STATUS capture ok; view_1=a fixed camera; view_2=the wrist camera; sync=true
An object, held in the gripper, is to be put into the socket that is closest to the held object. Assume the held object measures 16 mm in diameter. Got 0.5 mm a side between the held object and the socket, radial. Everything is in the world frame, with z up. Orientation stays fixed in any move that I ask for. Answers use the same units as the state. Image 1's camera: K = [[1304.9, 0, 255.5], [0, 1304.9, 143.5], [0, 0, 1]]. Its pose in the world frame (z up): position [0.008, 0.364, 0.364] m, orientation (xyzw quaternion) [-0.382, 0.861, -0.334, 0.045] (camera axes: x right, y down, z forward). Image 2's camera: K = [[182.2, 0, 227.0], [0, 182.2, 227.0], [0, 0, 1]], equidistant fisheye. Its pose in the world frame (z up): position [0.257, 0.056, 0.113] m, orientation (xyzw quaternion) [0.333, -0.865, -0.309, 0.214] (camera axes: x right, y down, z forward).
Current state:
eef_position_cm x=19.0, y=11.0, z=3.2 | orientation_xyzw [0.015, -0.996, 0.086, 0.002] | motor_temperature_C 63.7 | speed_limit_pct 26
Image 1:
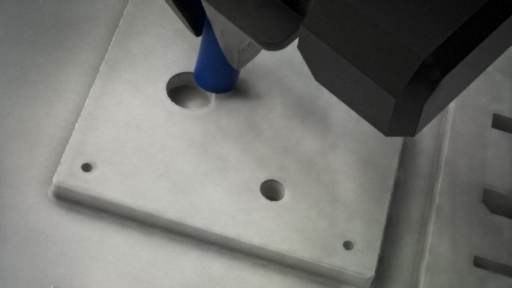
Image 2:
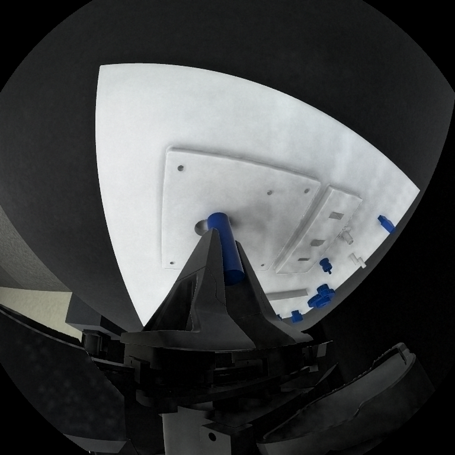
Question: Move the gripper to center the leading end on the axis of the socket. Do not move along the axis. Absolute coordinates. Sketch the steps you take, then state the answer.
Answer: Now at x=19.0, y=11.0, z=3.2
Move by x=0.1, y=1.1, z=0.0
x: 19.0 + 0.1 = 19.1
y: 11.0 + 1.1 = 12.1
z: 3.2 + 0.0 = 3.2
=> x=19.1, y=12.1, z=3.2
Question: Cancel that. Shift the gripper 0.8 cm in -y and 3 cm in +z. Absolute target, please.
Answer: x=19.0, y=10.2, z=6.2
